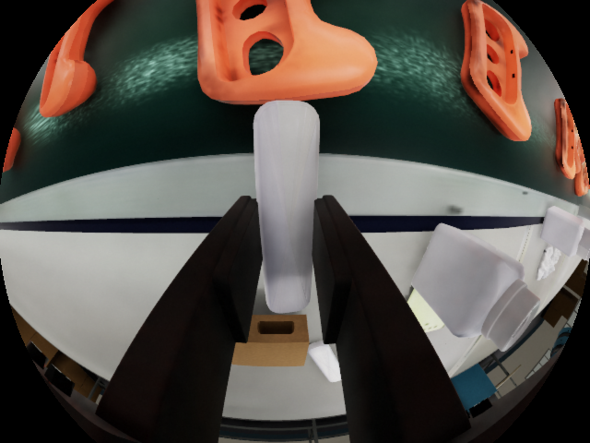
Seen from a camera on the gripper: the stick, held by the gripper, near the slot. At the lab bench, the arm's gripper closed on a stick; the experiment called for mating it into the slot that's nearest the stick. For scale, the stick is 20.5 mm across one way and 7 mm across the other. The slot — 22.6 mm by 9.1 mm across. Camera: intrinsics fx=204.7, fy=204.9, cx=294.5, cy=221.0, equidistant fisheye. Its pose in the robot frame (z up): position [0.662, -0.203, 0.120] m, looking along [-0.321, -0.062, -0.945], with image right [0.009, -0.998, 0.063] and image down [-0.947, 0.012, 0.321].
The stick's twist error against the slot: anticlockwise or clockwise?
The twist error is anticlockwise.
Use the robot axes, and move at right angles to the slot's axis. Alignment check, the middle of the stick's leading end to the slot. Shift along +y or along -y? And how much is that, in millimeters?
7.5 mm +y
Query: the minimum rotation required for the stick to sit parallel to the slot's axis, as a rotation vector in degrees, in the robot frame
[0, -7, -1]
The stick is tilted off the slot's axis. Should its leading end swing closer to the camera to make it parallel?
No
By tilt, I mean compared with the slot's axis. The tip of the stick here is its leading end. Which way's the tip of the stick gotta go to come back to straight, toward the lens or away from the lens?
Away
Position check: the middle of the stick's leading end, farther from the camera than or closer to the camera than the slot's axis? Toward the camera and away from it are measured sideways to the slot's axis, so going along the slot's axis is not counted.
Closer
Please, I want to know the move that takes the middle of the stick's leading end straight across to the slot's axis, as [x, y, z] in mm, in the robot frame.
[1.2, 7.5, -4.5]
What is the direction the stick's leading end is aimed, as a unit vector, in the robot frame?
[-0.99, -0.01, -0.13]
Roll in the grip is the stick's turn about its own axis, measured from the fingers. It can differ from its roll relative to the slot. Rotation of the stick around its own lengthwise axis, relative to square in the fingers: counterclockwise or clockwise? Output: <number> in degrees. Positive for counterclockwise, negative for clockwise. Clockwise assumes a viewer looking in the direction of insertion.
10
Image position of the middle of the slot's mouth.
[275, 327]
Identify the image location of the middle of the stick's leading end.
[288, 309]
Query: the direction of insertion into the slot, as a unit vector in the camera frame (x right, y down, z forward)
[-0.02, 0.84, 0.55]
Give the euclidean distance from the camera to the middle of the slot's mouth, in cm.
13.0 cm
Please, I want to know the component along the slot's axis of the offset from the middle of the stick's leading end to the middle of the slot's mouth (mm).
29.3
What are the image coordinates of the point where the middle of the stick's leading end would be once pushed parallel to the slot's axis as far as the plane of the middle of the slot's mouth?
[288, 334]
